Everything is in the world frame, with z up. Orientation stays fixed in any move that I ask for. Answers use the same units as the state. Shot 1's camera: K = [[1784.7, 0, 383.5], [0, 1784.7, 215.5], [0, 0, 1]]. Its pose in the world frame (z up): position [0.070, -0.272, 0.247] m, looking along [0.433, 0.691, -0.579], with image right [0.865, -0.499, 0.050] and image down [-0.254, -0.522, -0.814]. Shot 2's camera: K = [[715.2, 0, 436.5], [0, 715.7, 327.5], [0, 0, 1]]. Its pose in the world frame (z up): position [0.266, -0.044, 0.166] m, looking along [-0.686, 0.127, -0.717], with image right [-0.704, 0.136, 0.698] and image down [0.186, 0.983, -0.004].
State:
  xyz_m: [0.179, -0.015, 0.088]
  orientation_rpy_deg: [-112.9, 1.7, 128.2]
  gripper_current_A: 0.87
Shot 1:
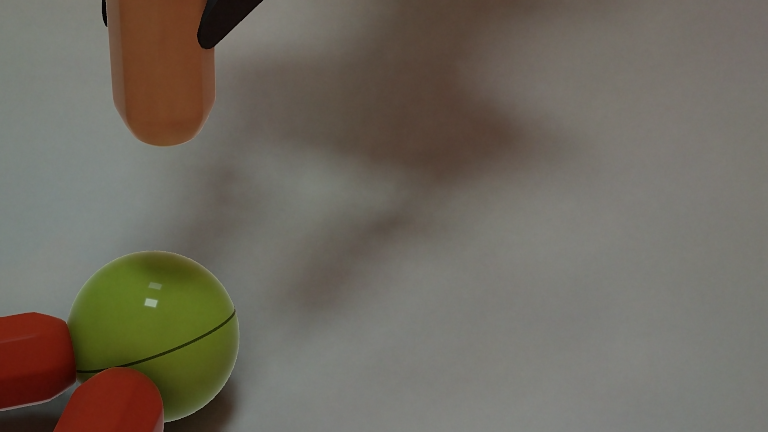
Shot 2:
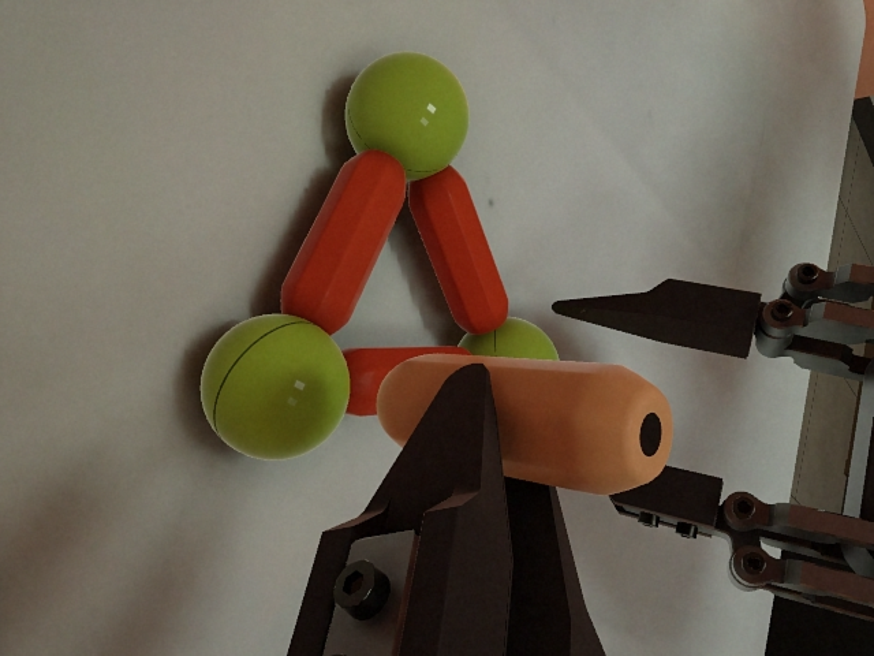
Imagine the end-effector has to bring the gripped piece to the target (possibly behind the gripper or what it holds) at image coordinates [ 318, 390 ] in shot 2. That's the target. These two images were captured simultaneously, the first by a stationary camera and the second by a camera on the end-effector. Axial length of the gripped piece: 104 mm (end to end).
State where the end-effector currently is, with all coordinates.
[0.179, -0.015, 0.088]
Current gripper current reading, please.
0.87 A
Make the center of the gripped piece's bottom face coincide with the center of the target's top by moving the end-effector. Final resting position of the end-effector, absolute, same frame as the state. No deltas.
[0.175, -0.014, 0.083]
